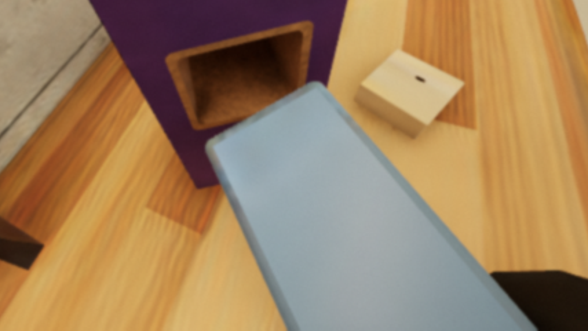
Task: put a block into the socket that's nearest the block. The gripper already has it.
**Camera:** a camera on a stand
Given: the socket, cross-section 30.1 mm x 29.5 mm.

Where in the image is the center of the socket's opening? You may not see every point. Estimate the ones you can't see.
(243, 85)
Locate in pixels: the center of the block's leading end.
(267, 132)
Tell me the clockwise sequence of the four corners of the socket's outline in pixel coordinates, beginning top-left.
(174, 59), (303, 28), (295, 104), (199, 126)
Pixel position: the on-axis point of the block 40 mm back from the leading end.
(389, 326)
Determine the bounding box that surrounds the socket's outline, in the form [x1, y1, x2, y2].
[174, 28, 303, 126]
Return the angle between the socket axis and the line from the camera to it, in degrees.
53°
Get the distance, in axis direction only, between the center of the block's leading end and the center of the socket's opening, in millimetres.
13 mm
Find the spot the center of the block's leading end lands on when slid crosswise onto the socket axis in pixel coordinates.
(256, 126)
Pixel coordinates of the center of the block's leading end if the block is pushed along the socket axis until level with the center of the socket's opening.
(254, 91)
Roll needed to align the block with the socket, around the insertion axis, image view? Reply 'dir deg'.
cw 10
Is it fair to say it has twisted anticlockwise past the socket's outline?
Yes
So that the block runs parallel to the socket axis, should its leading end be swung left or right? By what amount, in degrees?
right, 13°
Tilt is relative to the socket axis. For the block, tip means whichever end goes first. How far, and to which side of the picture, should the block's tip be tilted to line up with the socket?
13° to the right
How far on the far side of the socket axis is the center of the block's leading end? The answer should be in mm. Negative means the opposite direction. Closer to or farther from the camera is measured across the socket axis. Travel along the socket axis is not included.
4
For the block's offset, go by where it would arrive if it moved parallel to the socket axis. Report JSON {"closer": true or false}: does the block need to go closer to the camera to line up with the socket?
{"closer": true}
